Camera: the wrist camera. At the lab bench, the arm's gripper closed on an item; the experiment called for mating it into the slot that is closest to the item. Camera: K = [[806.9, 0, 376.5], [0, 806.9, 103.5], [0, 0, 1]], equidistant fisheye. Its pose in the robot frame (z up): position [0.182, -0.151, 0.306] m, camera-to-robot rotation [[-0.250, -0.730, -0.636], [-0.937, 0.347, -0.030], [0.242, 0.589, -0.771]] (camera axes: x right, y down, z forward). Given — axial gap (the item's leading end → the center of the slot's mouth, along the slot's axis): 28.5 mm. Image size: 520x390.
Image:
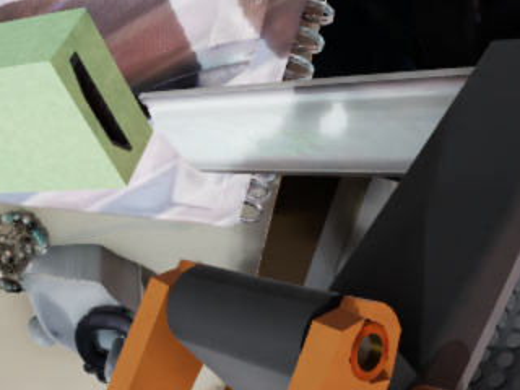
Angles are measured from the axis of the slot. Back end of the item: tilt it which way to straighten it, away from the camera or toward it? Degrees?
Away from the camera, 20°

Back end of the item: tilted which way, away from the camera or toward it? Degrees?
Toward the camera, 20°

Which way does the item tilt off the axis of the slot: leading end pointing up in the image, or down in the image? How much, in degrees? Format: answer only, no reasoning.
Up, 2 degrees

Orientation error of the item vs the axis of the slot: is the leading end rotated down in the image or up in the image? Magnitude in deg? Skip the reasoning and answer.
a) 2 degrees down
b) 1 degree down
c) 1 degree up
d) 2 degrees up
d

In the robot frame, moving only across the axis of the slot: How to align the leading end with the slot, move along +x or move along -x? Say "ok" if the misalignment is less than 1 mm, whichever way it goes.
+x

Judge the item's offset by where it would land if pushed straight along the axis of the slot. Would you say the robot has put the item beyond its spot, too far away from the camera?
No

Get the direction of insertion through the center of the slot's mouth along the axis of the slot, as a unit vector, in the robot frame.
[0.00, 0.92, -0.40]

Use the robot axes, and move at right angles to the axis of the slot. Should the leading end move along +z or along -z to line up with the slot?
-z

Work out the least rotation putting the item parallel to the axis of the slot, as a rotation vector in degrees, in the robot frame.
[16, -5, -11]
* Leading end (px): [170, 136]
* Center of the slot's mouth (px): [100, 109]
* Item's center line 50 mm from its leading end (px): [305, 134]
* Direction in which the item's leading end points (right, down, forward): [-0.80, 0.04, 0.59]
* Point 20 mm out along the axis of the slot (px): [155, 103]
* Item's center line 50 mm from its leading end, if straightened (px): [340, 123]
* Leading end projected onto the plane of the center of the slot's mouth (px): [89, 143]
